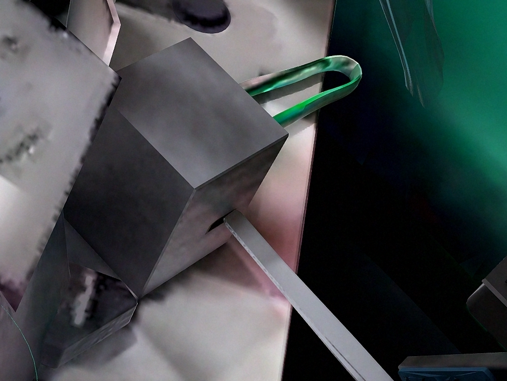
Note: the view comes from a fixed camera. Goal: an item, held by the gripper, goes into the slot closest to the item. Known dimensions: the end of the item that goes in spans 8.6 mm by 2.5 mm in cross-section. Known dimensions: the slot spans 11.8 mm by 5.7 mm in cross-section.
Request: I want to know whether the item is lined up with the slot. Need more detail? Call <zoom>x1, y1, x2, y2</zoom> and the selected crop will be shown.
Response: <zoom>180, 170, 290, 280</zoom>
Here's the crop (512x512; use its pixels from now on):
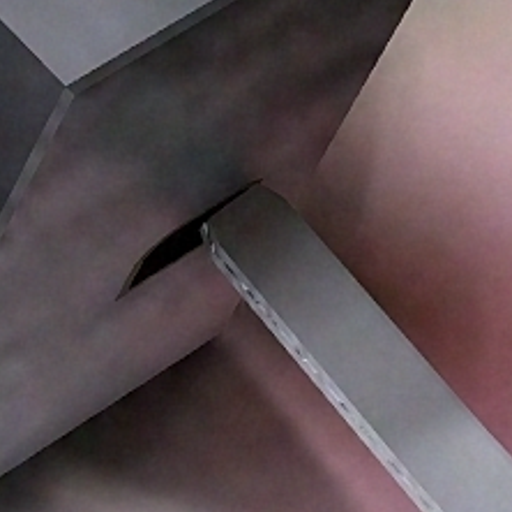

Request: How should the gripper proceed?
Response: Tilt the item's tail end 3° right and 9° towards the camera, pivoting on its leading end. Move the item 3.7 mm left. Then guide it straight in.

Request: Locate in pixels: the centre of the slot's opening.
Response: [191, 235]

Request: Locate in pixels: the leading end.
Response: [228, 204]

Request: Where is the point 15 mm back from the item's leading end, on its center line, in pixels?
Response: [362, 353]

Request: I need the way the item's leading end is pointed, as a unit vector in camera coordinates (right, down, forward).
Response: [-0.67, -0.74, 0.10]

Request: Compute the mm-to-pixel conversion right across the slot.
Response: 13.3

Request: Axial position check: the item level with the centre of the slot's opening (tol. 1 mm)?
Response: Yes

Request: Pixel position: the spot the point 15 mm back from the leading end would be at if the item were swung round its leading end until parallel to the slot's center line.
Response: [365, 344]

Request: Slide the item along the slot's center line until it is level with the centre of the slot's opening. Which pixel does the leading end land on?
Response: [223, 199]
